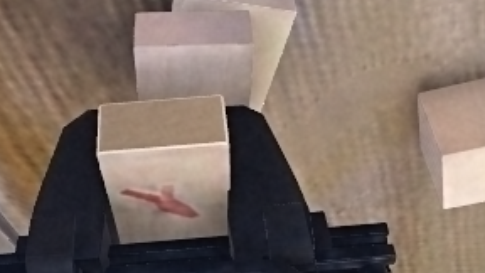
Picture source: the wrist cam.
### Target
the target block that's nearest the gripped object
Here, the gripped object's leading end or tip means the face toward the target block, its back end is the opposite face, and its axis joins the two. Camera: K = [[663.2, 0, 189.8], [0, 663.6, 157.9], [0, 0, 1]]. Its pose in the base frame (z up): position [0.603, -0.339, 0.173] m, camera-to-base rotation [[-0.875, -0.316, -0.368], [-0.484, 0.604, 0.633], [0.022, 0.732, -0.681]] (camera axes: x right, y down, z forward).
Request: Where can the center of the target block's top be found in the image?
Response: [194, 134]
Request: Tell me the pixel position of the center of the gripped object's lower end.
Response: [171, 177]
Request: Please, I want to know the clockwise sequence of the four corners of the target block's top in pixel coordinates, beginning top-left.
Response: [131, 45], [255, 43], [244, 203], [146, 205]
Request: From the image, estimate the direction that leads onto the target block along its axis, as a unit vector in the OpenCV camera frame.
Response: [-0.02, -0.73, 0.68]
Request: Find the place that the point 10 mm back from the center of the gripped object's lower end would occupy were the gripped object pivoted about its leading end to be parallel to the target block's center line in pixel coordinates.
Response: [171, 207]
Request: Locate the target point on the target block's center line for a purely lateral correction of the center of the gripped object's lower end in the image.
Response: [196, 169]
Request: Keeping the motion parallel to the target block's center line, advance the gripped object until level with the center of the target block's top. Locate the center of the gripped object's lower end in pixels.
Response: [171, 141]
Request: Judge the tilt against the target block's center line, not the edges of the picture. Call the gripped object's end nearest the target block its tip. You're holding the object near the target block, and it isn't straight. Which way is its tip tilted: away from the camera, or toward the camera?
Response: toward
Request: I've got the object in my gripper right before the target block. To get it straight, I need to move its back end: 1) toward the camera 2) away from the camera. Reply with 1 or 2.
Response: 1
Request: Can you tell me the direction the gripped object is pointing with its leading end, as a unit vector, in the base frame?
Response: [0.07, -0.05, -1.00]
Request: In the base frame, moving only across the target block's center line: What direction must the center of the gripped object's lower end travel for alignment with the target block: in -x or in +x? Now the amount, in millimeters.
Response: 4.3 mm -x
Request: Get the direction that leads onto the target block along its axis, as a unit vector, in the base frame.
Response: [0.00, 0.00, -1.00]
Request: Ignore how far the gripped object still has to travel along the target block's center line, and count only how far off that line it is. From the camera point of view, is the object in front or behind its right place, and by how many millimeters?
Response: Behind, 2.8 mm
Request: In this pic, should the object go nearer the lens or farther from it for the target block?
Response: Nearer
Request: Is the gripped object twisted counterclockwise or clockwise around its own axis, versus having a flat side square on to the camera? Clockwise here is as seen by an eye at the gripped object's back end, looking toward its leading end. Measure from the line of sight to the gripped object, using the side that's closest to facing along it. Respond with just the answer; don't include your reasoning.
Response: counterclockwise
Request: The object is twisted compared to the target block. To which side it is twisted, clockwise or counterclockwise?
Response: Counterclockwise
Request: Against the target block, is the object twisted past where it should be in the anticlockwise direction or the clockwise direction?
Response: anticlockwise
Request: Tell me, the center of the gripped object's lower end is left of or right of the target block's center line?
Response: left
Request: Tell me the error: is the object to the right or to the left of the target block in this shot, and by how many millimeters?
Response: To the left, 6.5 millimeters
